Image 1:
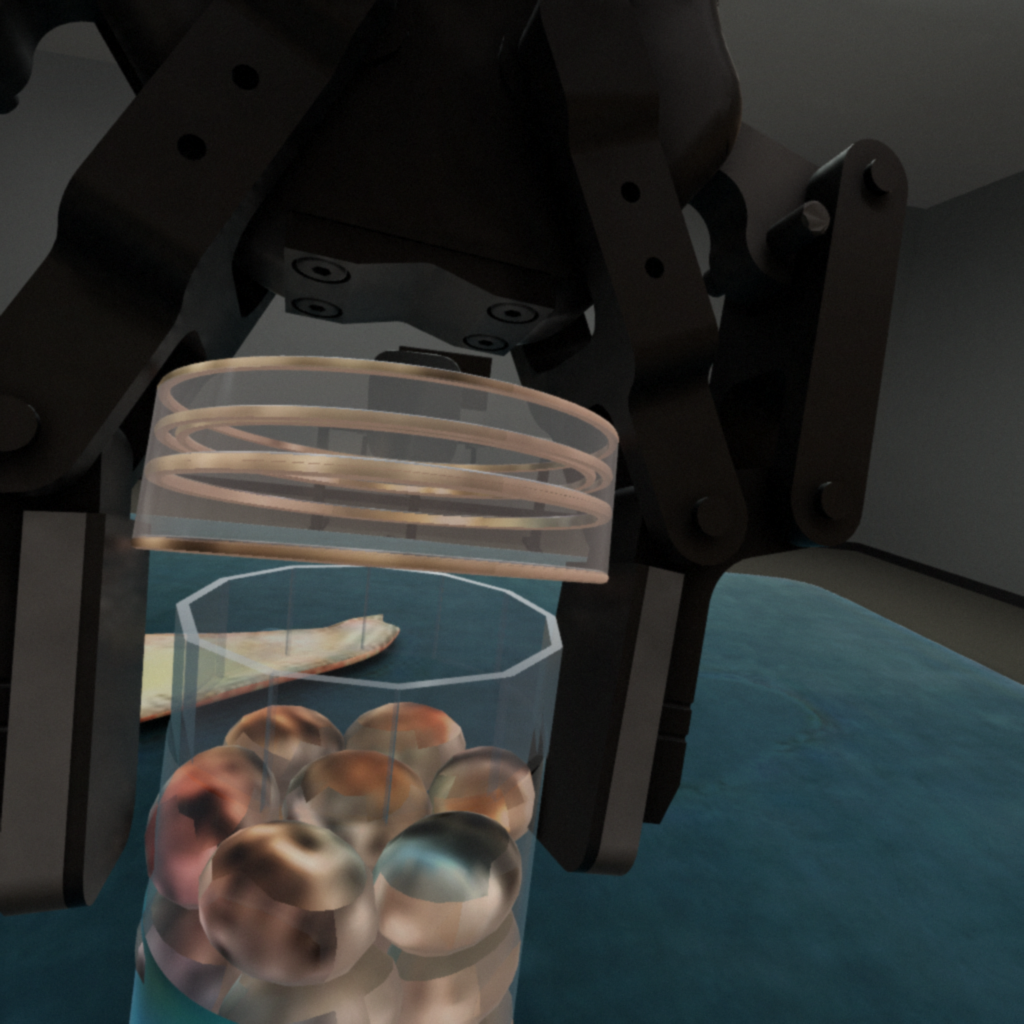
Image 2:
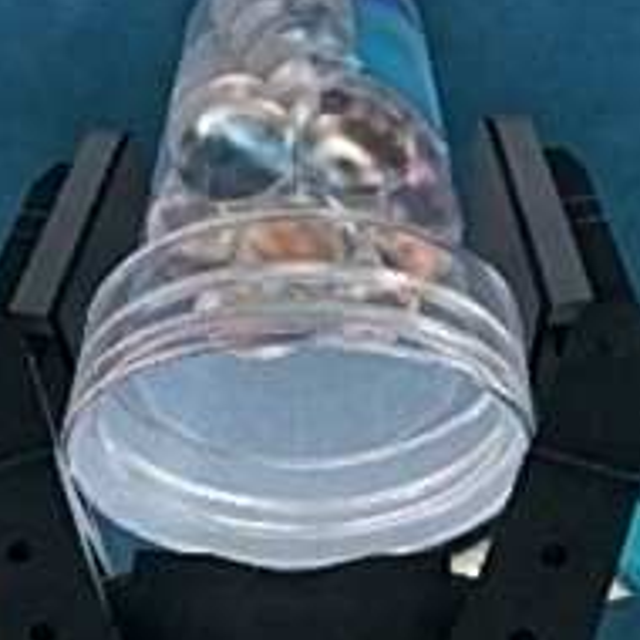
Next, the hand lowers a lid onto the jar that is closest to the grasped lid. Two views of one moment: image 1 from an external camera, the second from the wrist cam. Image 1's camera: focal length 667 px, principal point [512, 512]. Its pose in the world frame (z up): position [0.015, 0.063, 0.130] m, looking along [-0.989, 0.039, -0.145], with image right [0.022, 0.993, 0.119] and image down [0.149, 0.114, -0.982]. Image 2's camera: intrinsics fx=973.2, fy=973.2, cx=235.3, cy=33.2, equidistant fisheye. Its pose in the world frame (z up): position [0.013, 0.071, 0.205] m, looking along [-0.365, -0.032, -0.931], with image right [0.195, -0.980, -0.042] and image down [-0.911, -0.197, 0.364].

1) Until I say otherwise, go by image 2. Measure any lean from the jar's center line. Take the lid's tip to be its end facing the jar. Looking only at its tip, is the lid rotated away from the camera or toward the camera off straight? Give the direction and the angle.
Toward the camera, 13.9°
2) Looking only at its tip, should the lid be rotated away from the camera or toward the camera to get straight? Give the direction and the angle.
Away from the camera, 13.9°
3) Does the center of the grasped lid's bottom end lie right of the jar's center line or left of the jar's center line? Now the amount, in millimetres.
1 mm right
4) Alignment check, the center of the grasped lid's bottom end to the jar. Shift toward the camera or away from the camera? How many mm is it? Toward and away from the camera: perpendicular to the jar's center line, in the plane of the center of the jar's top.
5 mm away
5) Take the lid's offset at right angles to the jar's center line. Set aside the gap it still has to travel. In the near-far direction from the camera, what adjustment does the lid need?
Move it farther from the camera.
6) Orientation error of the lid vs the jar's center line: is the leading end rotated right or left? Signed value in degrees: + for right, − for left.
1.4
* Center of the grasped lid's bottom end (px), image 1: [384, 567]
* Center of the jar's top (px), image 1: [380, 610]
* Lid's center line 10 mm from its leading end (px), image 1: [391, 487]
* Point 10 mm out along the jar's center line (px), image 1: [387, 536]
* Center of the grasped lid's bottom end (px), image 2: [303, 355]
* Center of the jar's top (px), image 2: [299, 347]
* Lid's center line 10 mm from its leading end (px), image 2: [303, 421]
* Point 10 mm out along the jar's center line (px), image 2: [299, 397]
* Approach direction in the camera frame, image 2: [0.04, -0.36, 0.93]
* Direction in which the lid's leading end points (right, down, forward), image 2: [0.05, -0.58, 0.81]
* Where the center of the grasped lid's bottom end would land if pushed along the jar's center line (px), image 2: [303, 321]
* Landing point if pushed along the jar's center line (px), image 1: [378, 622]
